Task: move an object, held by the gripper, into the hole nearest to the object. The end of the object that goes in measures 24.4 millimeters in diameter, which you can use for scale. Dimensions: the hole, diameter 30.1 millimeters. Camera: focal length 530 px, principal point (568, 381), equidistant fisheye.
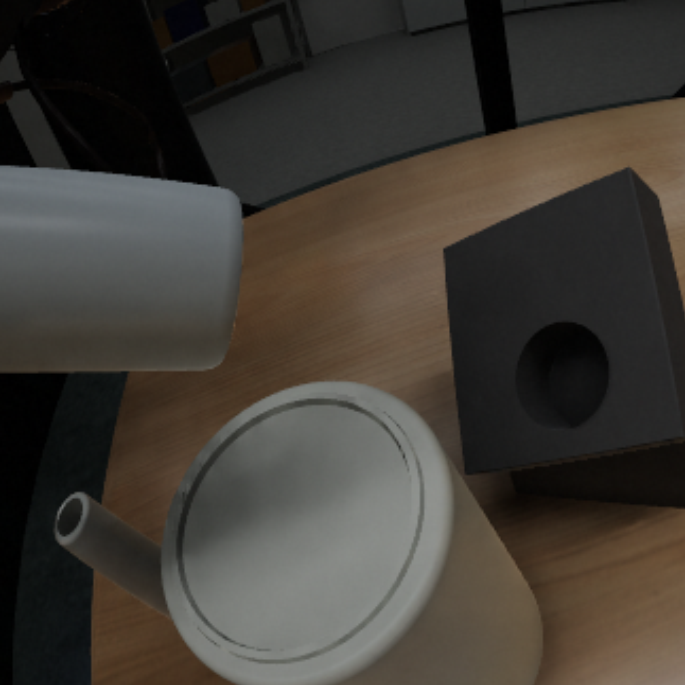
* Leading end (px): (223, 279)
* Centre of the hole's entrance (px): (559, 375)
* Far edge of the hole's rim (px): (516, 365)
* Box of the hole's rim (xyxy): [515, 321, 608, 429]
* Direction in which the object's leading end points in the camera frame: [0.64, -0.02, 0.77]
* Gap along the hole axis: 0.0972 m
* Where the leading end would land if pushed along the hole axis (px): (577, 362)
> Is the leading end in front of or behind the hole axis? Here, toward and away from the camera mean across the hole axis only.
In front
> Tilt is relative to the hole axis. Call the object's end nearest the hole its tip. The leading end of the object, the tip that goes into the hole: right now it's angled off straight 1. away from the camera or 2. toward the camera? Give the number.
2
